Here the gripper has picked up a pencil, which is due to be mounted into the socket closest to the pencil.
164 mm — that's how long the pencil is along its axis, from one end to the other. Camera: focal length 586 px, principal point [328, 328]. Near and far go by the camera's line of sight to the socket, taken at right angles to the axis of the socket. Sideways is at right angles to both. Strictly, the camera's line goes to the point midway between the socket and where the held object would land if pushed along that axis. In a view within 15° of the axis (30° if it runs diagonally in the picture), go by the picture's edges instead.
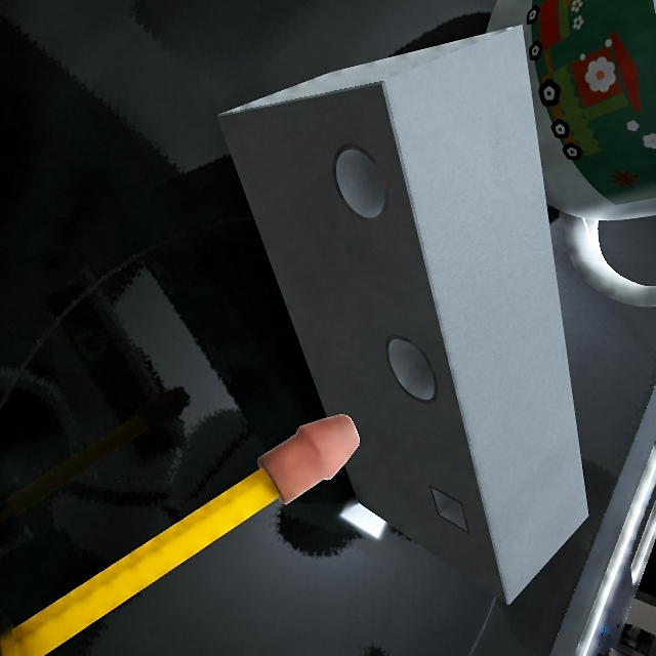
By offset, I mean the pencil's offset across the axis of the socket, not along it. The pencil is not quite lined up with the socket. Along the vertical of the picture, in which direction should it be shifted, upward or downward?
Upward

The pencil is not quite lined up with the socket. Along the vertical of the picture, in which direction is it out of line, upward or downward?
Downward

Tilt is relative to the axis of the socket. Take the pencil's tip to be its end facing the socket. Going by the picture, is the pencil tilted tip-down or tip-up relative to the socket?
tip-down

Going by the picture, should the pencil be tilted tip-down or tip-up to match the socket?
tip-up

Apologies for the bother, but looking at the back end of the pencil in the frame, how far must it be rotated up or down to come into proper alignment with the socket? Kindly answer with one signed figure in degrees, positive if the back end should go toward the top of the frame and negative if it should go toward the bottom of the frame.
-3°

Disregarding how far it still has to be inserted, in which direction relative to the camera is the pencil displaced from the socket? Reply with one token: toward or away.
away

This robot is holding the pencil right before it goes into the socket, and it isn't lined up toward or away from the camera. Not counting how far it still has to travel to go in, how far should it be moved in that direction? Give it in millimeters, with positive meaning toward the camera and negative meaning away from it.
+2.9 mm

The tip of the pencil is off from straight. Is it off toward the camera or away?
toward

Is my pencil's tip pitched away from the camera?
No.

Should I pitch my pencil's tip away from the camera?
Yes.
